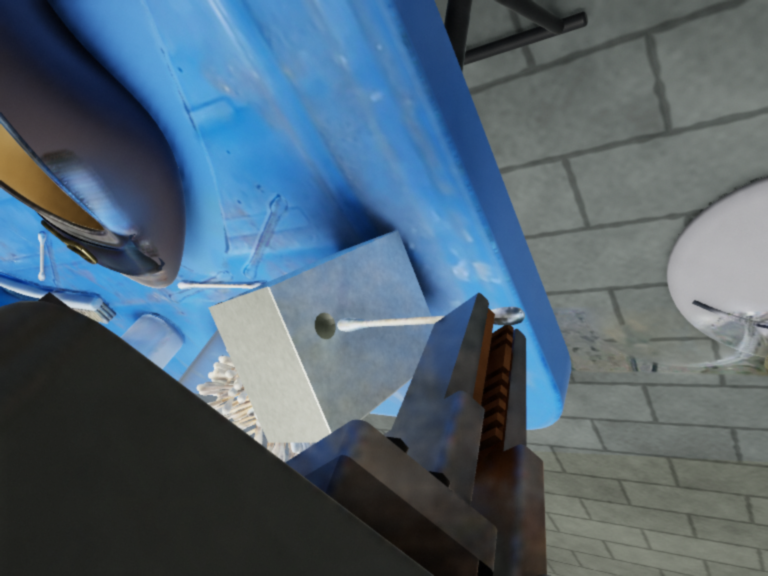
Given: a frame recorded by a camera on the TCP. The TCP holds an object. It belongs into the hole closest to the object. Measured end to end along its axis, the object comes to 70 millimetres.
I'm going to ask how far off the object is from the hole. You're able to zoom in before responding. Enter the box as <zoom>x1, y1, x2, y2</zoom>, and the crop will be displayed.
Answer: <zoom>290, 250, 410, 370</zoom>
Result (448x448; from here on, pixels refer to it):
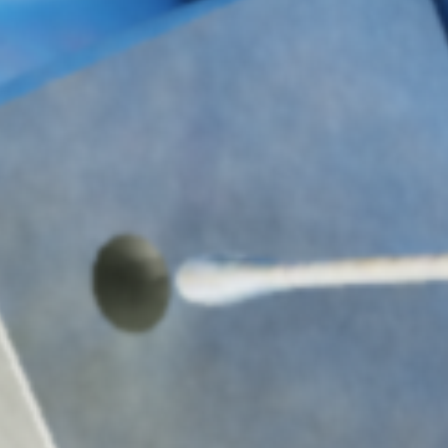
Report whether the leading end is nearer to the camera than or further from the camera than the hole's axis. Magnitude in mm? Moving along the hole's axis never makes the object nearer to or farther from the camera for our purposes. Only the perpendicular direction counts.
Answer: further, 5.1 mm
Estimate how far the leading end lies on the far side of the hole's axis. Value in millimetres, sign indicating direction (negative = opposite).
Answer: +5.1
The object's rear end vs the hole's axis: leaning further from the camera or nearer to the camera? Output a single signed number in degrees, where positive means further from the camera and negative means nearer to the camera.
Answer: -3.7
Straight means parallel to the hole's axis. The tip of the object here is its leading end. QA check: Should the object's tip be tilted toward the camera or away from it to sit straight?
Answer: The tip should be tilted 3.7° toward the camera.
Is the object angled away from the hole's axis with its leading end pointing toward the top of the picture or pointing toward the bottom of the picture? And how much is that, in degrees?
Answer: up, 6.2 deg
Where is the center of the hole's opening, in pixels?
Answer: [132, 283]
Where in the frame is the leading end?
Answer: [185, 279]
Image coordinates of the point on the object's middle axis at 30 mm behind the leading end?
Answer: [422, 267]
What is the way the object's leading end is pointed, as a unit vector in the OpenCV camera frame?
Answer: [-0.69, 0.08, 0.72]
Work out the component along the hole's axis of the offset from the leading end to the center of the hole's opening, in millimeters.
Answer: 1.3 mm
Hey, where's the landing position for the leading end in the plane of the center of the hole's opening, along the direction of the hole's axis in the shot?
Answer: [176, 282]
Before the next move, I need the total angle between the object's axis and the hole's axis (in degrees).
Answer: 7.3 deg
